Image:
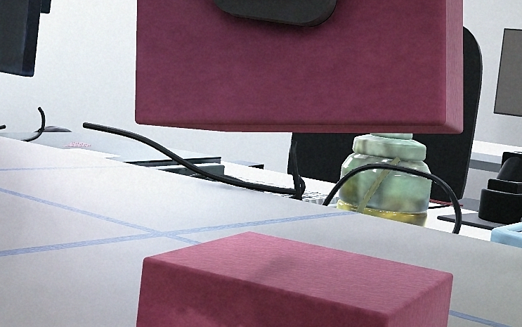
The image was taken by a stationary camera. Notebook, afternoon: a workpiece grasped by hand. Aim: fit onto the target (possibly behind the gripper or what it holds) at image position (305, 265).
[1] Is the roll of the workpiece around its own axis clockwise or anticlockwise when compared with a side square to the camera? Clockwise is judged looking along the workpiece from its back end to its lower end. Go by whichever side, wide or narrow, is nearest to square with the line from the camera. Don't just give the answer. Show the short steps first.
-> Across its lower end, its midline runs from (184,128) to (455,130)
Square to the camera, that would run from (178,127) to (454,131)
So it's rolled about 12° clockwise
Final answer: clockwise
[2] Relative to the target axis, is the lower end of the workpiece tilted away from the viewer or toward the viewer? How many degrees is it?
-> 5° toward
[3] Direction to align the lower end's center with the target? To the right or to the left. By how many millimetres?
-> 1.8 mm right
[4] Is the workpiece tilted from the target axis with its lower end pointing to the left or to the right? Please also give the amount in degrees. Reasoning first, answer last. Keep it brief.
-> Lower end at (313,129)
20 mm back along its center line: (314,34)
If it were straight, that would be at (324,34)
The difference has a component of 10.4 px to the left
At about 4.83 px/mm, that's 10.4 / 4.83 = 2.2 mm
Its back end leans asin(2.2 / 20) = 6° that way, so its lower end points to the right
Final answer: 6° right
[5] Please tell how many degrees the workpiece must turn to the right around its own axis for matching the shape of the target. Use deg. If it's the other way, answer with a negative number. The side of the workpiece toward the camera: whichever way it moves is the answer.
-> -9
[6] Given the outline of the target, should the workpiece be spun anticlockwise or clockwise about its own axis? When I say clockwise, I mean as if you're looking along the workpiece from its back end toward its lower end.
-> clockwise
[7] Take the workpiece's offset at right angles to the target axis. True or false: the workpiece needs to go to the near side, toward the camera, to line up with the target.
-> False
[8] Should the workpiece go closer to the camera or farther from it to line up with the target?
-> Farther
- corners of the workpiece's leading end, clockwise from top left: (133,124), (445,125), (463,133), (224,132)
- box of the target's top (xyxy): [140, 229, 456, 315]
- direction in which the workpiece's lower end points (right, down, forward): [-0.02, 1.00, -0.05]
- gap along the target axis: 35.1 mm
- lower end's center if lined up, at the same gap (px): (322,122)
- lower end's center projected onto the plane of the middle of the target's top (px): (294,294)
